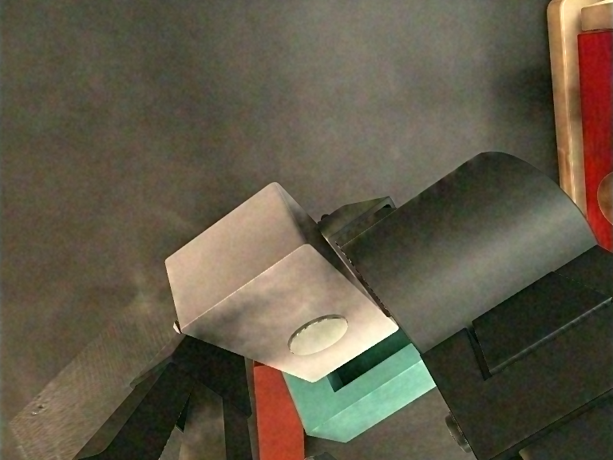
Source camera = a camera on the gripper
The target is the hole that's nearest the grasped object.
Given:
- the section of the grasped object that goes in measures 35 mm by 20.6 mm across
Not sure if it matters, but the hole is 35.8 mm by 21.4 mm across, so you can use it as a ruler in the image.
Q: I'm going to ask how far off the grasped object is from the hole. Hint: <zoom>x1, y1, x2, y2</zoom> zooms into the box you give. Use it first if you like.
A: <zoom>200, 160, 500, 460</zoom>
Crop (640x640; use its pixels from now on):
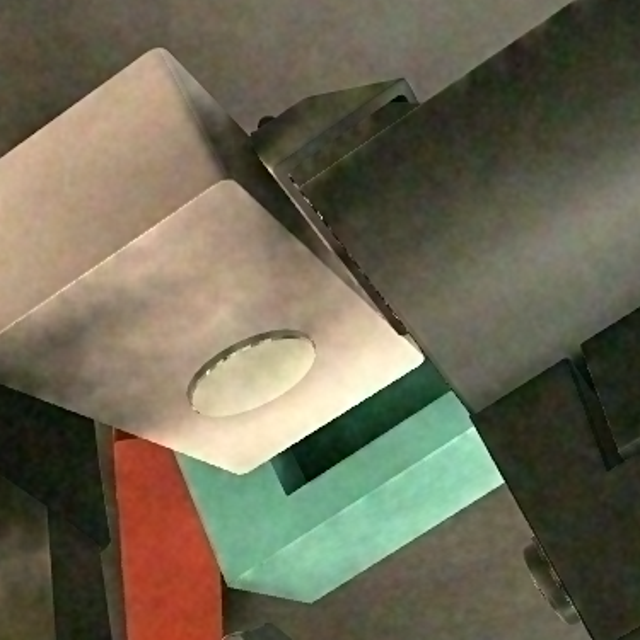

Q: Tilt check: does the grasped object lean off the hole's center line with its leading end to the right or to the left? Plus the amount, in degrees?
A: 0°

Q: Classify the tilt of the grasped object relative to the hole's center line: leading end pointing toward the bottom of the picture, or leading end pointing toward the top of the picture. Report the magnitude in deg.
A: 1° up

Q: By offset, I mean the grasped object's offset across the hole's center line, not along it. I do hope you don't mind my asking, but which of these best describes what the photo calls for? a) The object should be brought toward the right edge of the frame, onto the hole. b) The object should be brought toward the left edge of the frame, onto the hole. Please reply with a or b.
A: b

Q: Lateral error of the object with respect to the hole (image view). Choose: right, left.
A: Right

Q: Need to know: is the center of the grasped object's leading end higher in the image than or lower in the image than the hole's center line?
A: Lower

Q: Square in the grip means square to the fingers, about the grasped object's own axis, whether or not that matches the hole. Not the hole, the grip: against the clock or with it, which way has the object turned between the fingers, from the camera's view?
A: with
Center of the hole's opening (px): (341, 391)
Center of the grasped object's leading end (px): (305, 364)
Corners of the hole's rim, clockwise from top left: (239, 395), (393, 291), (455, 387), (286, 496)
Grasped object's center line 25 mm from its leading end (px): (237, 318)
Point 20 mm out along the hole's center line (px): (299, 361)
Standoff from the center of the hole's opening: 22 mm
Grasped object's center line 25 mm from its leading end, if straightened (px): (238, 316)
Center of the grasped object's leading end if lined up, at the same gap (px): (294, 358)
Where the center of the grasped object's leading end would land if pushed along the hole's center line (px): (351, 397)
